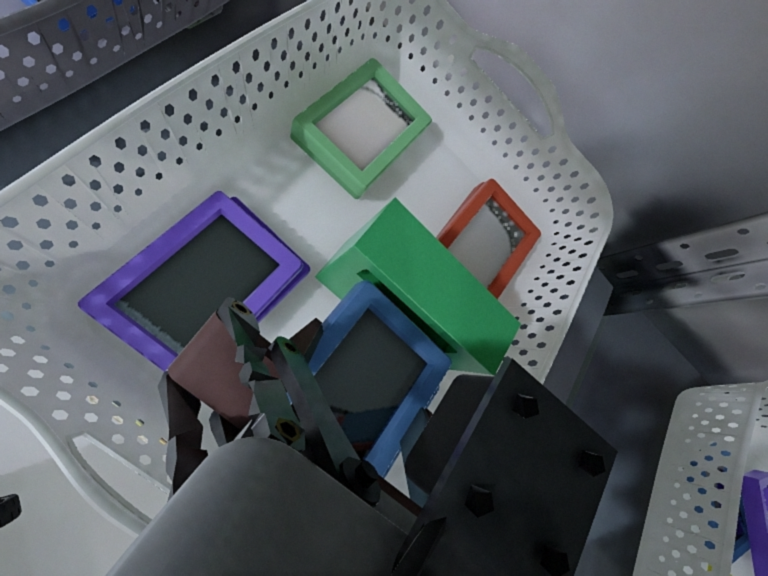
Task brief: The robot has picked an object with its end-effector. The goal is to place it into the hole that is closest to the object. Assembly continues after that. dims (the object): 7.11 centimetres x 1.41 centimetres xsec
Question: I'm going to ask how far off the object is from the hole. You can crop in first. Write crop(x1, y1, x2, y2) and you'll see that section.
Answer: crop(270, 230, 520, 480)
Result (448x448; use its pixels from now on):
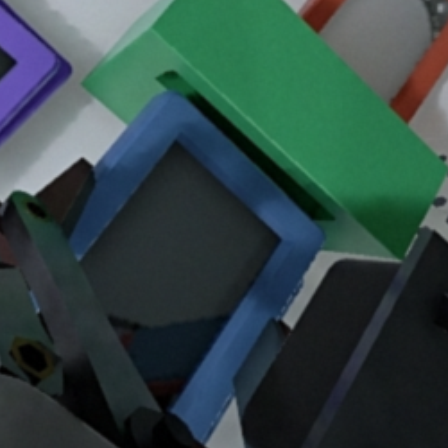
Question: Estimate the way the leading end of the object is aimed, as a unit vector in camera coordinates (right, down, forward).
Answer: [0.58, -0.73, 0.37]
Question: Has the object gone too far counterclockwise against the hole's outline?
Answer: No
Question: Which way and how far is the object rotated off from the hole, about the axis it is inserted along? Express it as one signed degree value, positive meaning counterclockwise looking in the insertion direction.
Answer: -2°
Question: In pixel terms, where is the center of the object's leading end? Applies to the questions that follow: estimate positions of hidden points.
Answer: (246, 163)
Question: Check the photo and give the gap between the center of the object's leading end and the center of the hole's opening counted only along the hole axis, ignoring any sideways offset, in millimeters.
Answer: 3
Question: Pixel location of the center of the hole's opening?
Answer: (247, 150)
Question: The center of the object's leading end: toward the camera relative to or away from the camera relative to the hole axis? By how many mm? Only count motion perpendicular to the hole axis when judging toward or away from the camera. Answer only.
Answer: 2 mm away
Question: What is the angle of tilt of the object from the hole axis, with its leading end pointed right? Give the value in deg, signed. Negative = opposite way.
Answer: 1
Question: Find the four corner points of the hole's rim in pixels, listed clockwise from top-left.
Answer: (154, 78), (172, 68), (339, 221), (311, 220)
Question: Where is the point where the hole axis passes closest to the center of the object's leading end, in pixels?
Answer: (241, 158)
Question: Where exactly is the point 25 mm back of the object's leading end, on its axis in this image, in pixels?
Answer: (200, 227)
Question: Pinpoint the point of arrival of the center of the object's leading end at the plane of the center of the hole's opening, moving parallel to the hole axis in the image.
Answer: (252, 155)
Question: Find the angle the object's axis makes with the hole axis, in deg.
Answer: 1
